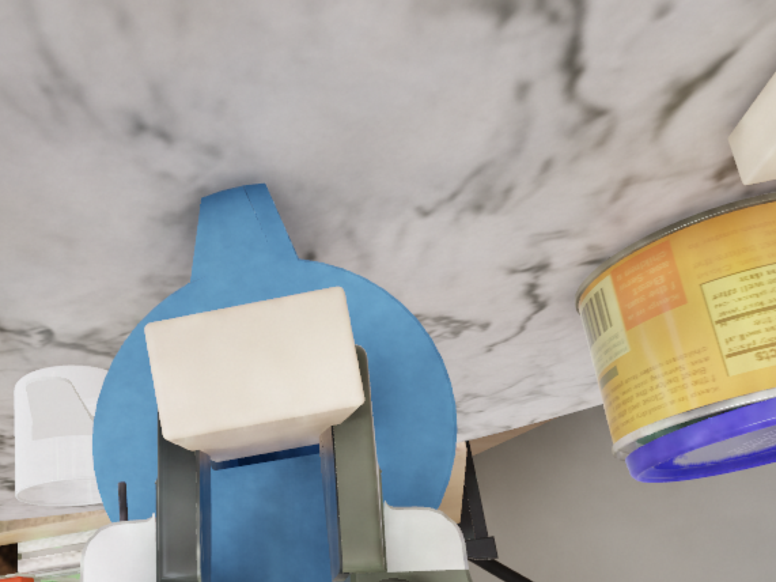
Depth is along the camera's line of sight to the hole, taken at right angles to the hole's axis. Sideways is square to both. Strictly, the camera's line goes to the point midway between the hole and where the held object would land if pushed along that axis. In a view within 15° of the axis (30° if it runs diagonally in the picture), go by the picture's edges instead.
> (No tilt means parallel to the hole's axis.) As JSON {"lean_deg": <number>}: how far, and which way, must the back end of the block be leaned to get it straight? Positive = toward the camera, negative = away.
{"lean_deg": -14}
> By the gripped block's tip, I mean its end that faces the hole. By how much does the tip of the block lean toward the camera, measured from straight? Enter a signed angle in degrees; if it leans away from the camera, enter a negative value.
-14°
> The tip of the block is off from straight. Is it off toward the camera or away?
away
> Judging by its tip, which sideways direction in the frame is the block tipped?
Left
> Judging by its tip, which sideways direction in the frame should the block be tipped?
Right
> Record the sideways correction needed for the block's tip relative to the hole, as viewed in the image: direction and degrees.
Right, 2°
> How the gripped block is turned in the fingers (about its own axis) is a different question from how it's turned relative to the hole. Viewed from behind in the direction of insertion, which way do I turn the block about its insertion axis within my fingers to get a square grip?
Clockwise
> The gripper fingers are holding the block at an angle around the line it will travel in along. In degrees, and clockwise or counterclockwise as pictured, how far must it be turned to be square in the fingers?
8 degrees, clockwise
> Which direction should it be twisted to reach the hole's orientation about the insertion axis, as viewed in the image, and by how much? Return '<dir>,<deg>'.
clockwise,2
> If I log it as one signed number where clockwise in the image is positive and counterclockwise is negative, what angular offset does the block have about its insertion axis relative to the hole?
-2°
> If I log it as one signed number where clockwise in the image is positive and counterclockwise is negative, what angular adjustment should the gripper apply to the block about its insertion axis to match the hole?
2°
